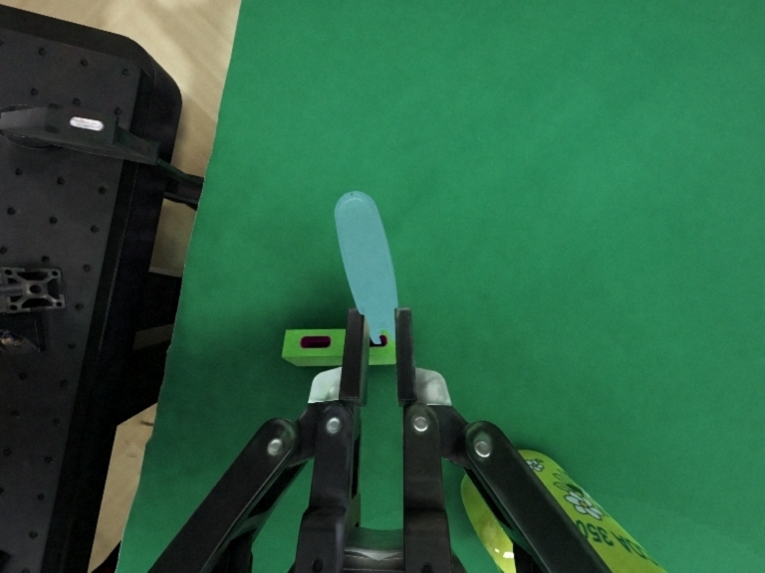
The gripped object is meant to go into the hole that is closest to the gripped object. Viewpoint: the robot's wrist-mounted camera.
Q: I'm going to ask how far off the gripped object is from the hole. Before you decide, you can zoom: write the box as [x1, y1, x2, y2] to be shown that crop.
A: [320, 280, 420, 380]
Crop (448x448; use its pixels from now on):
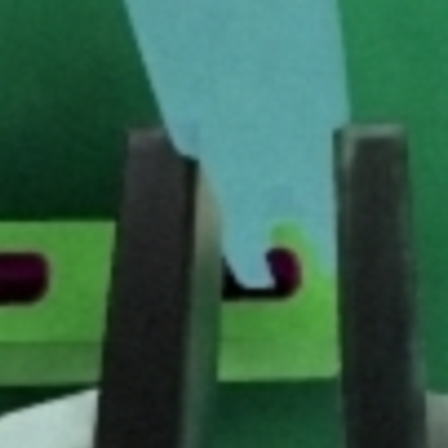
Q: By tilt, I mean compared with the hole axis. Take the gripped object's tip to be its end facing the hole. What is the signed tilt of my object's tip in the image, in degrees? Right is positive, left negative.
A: 5.1°
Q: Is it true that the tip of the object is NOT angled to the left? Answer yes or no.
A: yes
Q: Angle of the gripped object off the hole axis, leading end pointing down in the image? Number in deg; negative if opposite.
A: -0.8
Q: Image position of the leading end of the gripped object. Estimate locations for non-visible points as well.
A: (292, 259)
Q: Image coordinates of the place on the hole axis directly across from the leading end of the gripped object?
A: (232, 254)
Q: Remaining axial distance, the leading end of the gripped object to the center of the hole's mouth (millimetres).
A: Hard to tell when looking along the axis: roughly 2 to 20 mm. A look from the side would help.
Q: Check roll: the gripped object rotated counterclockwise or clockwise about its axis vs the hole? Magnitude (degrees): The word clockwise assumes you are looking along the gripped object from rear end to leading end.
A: 10.8° counterclockwise
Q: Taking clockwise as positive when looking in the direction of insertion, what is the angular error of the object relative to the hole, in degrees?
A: -10.8°
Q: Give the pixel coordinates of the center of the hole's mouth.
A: (233, 274)
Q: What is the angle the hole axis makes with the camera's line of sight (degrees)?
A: 14.4
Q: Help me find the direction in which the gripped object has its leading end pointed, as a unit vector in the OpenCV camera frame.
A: [0.07, 0.44, 0.89]
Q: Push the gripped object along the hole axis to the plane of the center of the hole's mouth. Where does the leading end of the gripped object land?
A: (290, 279)
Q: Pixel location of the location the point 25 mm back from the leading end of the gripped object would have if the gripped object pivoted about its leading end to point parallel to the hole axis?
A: (299, 203)
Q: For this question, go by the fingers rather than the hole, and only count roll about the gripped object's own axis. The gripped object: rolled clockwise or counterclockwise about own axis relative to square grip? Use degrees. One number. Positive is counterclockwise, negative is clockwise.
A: +12.1
